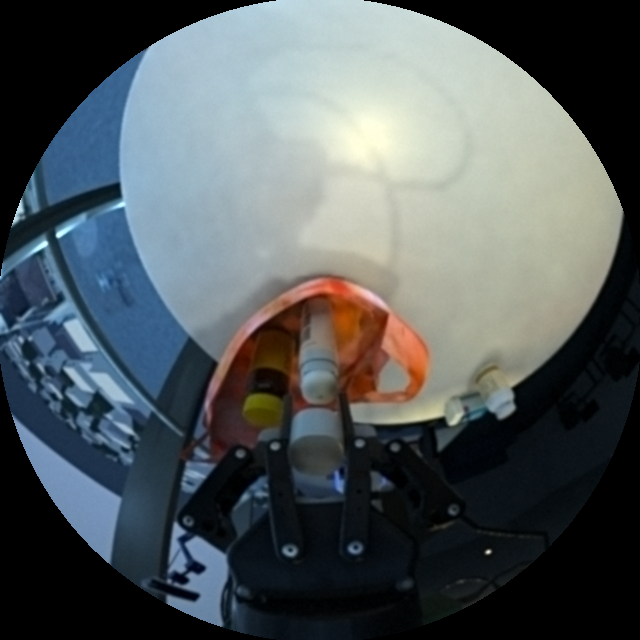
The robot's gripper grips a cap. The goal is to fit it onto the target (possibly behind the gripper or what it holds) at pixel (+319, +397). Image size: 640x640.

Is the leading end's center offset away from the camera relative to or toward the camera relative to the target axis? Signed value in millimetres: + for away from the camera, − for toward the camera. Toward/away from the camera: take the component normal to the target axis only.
-4

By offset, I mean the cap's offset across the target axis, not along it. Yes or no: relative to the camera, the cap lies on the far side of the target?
No

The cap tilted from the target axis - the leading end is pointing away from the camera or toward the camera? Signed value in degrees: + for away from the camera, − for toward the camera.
18

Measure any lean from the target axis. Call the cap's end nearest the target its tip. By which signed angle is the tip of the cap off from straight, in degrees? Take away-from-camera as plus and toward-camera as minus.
+18°

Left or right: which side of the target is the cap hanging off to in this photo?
left

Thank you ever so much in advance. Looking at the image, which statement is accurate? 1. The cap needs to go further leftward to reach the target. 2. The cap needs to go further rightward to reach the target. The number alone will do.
2

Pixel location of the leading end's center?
(316, 432)

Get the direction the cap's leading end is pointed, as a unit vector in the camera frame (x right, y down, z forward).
[-0.01, -0.33, 0.94]

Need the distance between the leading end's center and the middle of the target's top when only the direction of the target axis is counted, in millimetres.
30

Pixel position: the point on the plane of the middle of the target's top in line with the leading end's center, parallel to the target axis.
(316, 394)
